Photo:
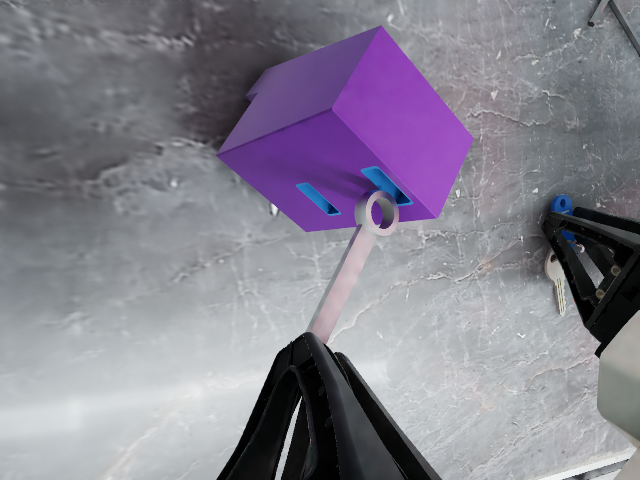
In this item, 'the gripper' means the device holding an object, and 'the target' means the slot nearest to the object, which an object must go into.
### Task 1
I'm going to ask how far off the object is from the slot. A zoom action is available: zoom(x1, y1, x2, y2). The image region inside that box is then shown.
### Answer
zoom(250, 150, 470, 370)
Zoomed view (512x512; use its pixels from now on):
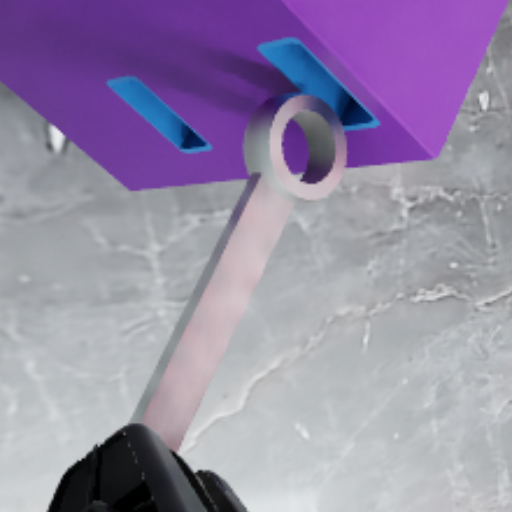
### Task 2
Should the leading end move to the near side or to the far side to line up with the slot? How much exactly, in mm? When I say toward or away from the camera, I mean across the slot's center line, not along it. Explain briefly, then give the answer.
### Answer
Leading end at x=316, y=104, slot at x=319, y=86
Gap along the axis ≈ 0.7 mm
Pushed straight in, it lands at x=318, y=101
Its miss has a component of 13.7 px to the far side
Scale that way ≈ 3.27 px/mm
Offset = 13.7 / 3.27 = 4.2 mm
So: 4.2 mm to the near side
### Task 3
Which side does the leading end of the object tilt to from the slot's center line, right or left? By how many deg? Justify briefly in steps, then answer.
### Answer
Leading end at x=316, y=104
50 mm back along its center line: x=181, y=387
If it were straight, that would be at x=175, y=384
The difference has a component of 6.6 px right
At about 7.15 px/mm, that's 6.6 / 7.15 = 0.9 mm
Its tail end leans asin(0.9 / 50) = 1° that way, so its leading end points left
So: 1° left
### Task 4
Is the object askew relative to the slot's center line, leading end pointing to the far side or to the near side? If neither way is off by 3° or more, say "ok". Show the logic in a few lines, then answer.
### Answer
If it were straight, the object would be seen about 61° from end-on
It's seen about 61° from end-on
Its tail end leans 61 - 61 = 0°
So: ok
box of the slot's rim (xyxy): [260, 41, 376, 127]
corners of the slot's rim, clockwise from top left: x=260, y=50, x=297, y=41, x=376, y=121, x=338, y=127
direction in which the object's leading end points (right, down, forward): [0.43, -0.83, 0.37]
